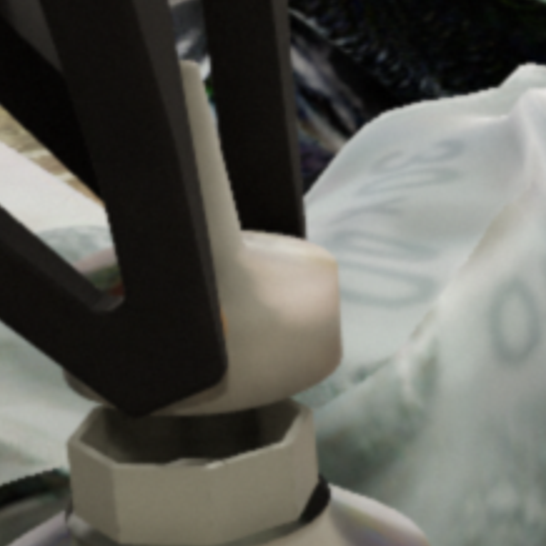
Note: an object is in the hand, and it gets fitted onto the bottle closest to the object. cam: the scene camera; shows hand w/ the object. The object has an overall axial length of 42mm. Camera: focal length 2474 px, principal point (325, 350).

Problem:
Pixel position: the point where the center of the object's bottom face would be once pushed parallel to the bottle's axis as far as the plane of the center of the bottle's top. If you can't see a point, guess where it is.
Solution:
(205, 386)
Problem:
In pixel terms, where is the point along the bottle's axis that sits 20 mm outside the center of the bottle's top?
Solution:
(174, 275)
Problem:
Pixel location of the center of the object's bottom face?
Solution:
(203, 366)
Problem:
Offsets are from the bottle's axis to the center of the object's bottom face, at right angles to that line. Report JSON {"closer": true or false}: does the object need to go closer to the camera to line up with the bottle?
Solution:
{"closer": true}
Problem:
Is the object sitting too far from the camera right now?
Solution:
Yes
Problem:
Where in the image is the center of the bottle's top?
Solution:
(189, 424)
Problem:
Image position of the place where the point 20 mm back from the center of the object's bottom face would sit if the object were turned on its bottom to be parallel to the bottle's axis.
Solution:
(188, 221)
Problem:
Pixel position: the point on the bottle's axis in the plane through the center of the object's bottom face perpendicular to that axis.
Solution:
(187, 403)
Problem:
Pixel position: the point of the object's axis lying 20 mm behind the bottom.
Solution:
(192, 222)
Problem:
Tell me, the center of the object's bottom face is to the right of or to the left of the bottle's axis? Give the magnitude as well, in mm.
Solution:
3 mm right
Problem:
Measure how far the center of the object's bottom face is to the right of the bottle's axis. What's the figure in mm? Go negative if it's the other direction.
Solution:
3
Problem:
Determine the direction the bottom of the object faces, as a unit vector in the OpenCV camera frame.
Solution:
[0.05, 0.93, 0.35]
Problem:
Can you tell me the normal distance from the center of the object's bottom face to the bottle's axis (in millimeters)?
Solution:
14
